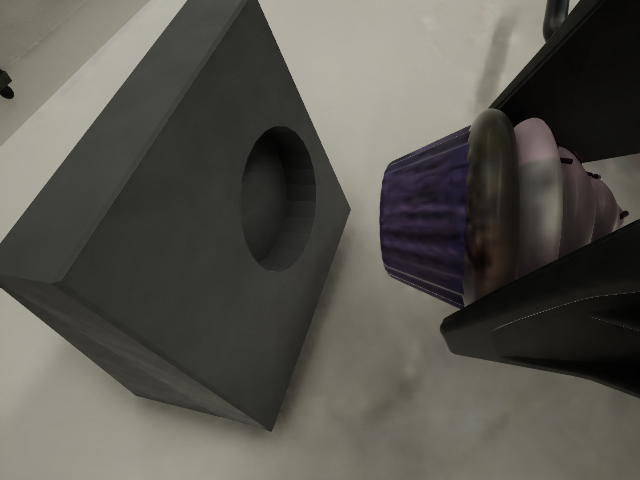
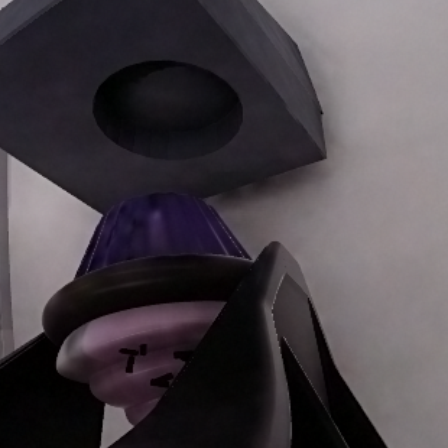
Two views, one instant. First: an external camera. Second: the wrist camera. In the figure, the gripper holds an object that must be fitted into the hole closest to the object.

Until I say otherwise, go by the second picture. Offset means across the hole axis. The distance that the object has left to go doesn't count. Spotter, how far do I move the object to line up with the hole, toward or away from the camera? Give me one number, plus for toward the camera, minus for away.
+3.8 mm
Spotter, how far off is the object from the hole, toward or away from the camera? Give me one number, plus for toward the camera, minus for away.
-3.8 mm
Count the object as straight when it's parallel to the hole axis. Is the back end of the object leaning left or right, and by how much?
Right, 10°
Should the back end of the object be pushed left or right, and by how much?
Left, 10°
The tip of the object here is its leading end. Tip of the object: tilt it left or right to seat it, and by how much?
Right by 10°
